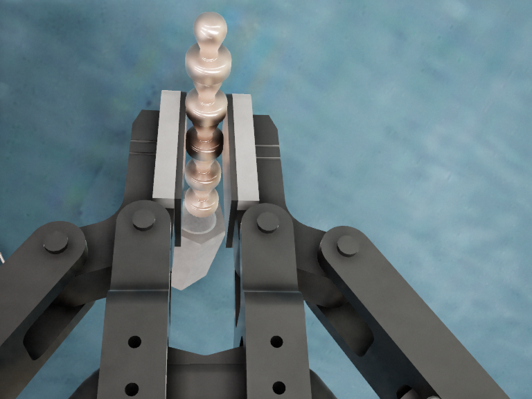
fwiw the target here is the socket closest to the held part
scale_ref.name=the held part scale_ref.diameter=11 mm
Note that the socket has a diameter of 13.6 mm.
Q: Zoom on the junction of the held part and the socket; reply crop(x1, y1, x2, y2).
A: crop(150, 110, 290, 250)
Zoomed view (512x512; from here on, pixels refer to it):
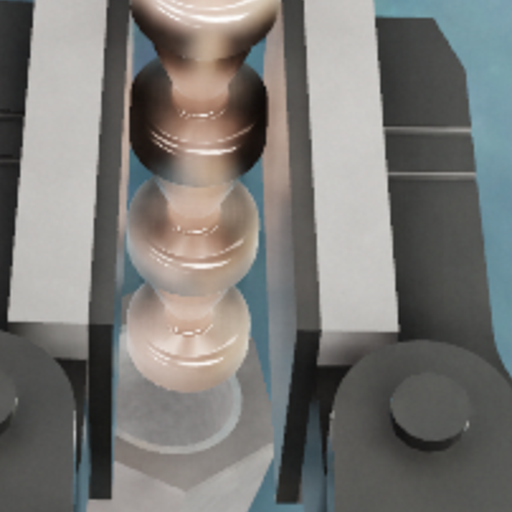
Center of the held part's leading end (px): (187, 342)
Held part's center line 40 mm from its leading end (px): (200, 72)
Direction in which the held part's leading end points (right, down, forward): [-0.11, 0.52, 0.85]
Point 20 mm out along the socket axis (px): (219, 244)
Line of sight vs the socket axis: 41°
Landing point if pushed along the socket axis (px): (171, 382)
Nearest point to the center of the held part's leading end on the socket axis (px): (177, 346)

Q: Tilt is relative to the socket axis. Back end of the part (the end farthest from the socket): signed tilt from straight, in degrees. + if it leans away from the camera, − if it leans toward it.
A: -13°

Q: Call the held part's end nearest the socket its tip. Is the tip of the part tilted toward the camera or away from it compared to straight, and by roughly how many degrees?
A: Away from the camera, 13°

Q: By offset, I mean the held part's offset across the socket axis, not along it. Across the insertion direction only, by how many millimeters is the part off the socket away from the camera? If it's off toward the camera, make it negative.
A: +0.9 mm
